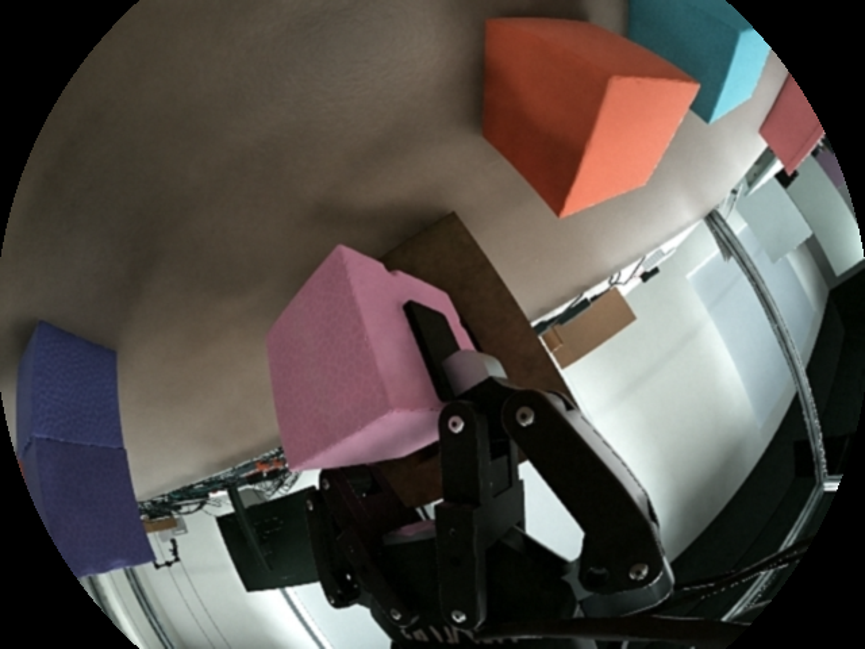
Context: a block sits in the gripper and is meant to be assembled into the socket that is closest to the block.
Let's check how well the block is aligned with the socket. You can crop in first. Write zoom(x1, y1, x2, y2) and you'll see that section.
zoom(310, 220, 630, 540)
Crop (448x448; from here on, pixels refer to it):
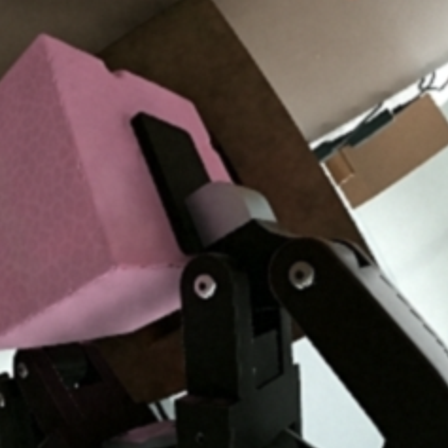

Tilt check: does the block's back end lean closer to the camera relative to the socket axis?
no
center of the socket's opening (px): (180, 241)
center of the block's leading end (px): (160, 220)

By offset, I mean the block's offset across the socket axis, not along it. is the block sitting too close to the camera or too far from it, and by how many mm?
too far from the camera, 3 mm
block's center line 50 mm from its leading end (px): (41, 210)
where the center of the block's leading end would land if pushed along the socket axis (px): (172, 222)
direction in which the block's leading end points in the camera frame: [0.58, 0.18, 0.79]

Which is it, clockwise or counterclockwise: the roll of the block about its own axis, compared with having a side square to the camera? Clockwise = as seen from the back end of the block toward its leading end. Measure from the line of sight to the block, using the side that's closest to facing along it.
counterclockwise
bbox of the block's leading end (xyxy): [81, 100, 273, 332]
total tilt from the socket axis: 19 degrees
